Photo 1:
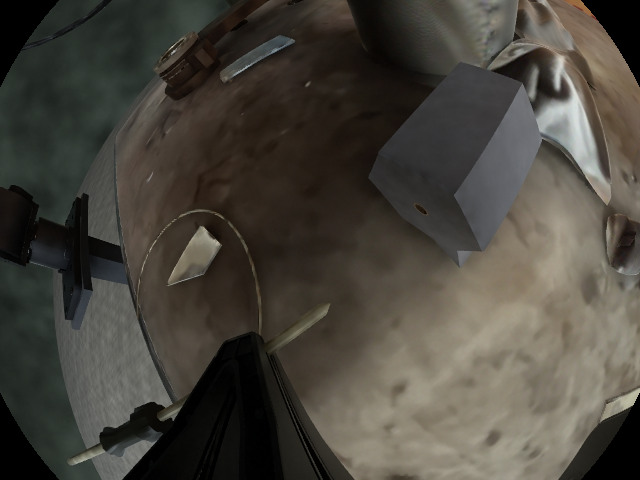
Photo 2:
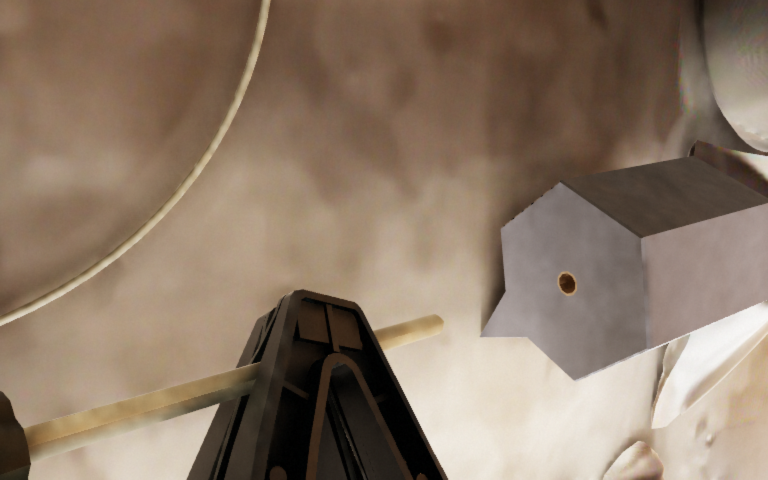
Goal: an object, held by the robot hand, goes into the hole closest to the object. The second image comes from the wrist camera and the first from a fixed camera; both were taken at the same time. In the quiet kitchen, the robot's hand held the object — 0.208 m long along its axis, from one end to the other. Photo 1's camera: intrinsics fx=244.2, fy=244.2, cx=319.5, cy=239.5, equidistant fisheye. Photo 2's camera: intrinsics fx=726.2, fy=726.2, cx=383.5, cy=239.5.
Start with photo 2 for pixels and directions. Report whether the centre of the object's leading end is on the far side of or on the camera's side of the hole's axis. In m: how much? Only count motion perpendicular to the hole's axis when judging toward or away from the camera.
Camera's side, 0.0041 m
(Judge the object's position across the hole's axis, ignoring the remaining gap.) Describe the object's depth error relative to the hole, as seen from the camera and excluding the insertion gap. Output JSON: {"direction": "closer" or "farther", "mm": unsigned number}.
{"direction": "closer", "mm": 4.1}
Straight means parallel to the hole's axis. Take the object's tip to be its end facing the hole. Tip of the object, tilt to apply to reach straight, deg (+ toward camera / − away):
15°
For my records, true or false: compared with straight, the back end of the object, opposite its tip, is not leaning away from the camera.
True
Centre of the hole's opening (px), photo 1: (420, 209)
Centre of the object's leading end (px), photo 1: (330, 302)
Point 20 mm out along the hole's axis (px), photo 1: (380, 259)
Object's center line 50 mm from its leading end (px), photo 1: (208, 388)
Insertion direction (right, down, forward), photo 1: [0.65, -0.76, -0.03]
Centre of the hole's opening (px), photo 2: (567, 283)
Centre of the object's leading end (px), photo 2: (444, 321)
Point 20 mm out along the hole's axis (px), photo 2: (503, 302)
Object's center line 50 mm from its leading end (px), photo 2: (230, 384)
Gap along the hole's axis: 0.0394 m
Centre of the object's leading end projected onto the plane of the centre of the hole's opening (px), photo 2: (580, 279)
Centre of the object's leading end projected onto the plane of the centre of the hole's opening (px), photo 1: (416, 201)
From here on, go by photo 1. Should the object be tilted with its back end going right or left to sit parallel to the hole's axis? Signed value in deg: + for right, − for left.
10
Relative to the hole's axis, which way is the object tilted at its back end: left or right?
Left
